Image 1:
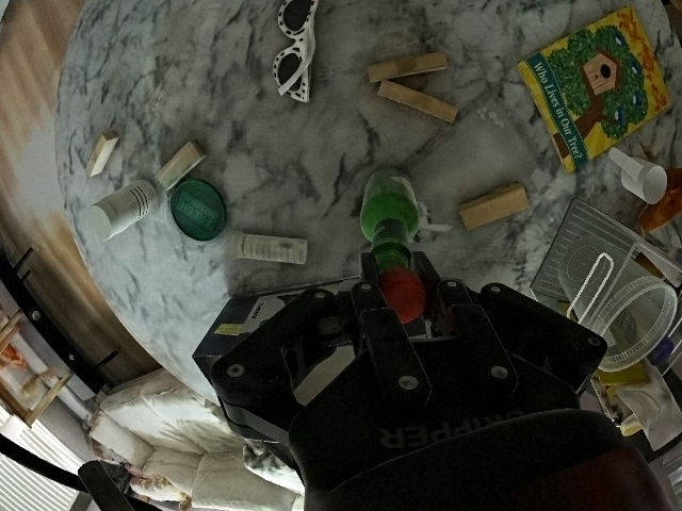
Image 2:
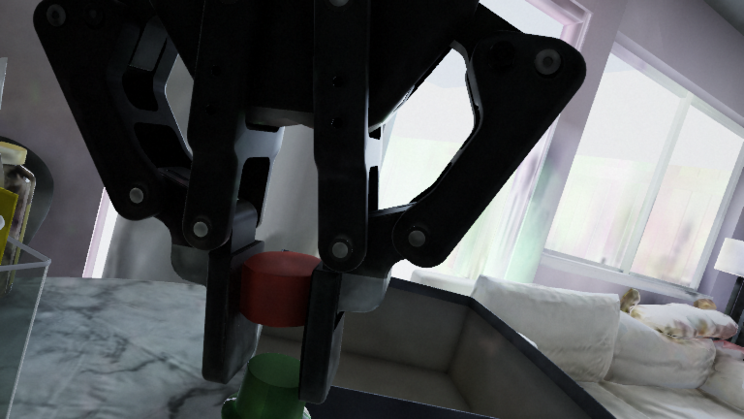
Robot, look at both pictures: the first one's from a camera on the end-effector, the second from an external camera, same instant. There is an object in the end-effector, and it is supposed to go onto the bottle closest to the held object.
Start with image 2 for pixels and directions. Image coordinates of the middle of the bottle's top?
[280, 369]
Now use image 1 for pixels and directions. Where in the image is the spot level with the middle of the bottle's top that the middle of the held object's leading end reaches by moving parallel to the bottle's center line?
[396, 267]
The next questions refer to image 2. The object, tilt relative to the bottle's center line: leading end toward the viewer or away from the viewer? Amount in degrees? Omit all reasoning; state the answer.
4° away
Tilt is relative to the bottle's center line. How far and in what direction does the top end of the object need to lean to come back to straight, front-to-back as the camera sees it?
4° away from the camera
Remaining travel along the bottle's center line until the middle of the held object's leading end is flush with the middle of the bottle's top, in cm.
2.06 cm
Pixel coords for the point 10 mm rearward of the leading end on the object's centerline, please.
[284, 277]
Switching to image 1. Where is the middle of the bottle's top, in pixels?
[390, 276]
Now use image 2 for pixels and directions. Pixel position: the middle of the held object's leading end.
[282, 309]
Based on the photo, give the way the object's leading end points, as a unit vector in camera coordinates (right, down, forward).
[-0.11, 0.98, 0.18]
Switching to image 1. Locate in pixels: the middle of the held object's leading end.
[397, 288]
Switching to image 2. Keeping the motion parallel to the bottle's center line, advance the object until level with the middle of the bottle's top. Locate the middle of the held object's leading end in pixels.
[263, 375]
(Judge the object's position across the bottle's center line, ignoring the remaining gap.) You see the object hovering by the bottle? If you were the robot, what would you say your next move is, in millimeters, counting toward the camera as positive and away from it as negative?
-5.7 mm
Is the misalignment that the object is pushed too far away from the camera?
No
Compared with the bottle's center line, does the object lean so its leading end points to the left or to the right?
right
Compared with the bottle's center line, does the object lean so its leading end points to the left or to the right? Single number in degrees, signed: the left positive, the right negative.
-11
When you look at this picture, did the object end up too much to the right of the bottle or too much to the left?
left
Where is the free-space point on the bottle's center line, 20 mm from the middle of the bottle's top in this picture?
[298, 308]
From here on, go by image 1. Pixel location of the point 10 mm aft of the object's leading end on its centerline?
[400, 298]
